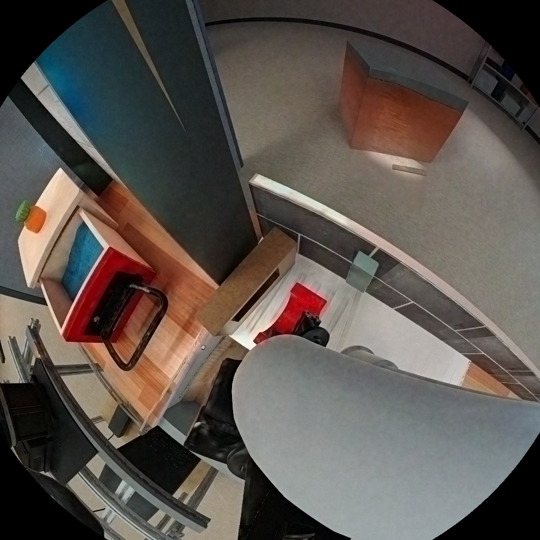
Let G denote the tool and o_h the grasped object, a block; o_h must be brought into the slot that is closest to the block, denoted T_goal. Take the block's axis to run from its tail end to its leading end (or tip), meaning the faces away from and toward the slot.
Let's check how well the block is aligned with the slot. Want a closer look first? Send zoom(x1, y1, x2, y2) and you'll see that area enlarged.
zoom(210, 230, 350, 370)
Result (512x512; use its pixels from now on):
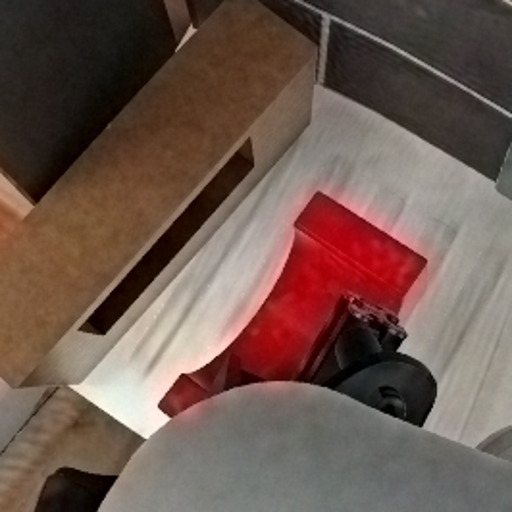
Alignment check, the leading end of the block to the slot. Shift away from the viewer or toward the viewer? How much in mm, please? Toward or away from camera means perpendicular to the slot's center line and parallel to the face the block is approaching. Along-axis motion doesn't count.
Unclear from this view: probably between 1 mm toward and 9 mm away. I'd look again from closer, or from another side.
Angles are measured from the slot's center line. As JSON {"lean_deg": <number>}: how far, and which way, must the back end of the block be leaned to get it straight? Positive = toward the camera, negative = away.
{"lean_deg": -12.0}
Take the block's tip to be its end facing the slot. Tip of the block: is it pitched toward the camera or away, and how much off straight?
Away, 12.0°
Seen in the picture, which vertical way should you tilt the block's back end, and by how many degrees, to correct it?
Down, 4.6°
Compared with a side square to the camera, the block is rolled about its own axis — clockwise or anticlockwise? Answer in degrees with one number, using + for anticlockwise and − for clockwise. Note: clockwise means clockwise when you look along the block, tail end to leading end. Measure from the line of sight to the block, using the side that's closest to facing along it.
-1.8
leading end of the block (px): (250, 309)
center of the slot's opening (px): (172, 242)
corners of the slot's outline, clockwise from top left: (250, 135), (255, 165), (104, 336), (76, 331)
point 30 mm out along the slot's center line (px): (263, 321)
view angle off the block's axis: 73.6 deg
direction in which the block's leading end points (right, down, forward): [-0.76, -0.49, 0.42]
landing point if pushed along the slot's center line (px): (168, 238)
